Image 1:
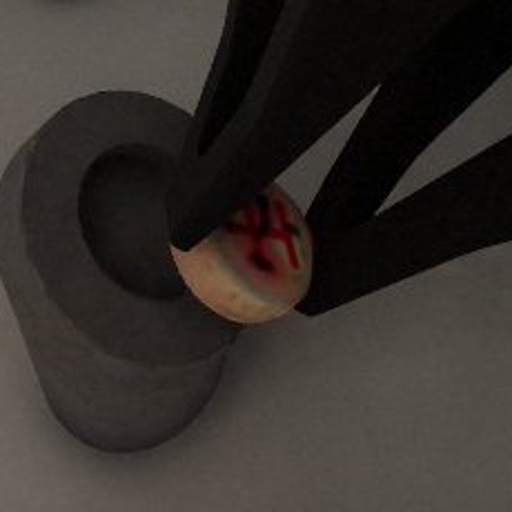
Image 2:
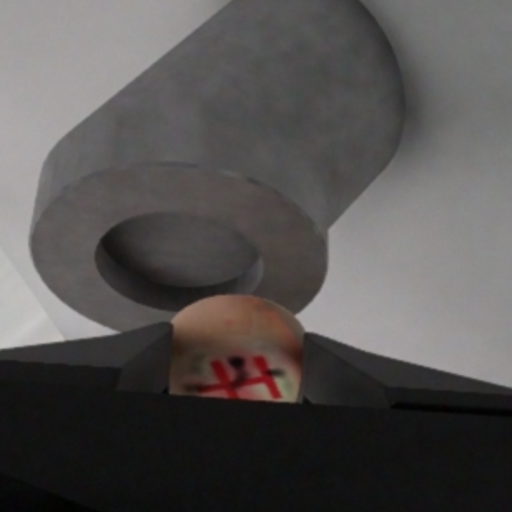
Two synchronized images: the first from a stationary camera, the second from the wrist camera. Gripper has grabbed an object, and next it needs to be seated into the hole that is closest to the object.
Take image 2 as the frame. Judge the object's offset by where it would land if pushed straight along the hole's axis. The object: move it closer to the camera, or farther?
Closer
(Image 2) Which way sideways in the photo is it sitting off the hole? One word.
right
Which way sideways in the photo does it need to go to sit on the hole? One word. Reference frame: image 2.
left
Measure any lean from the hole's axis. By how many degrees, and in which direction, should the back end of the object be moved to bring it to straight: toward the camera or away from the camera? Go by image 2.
7.4°, away from the camera
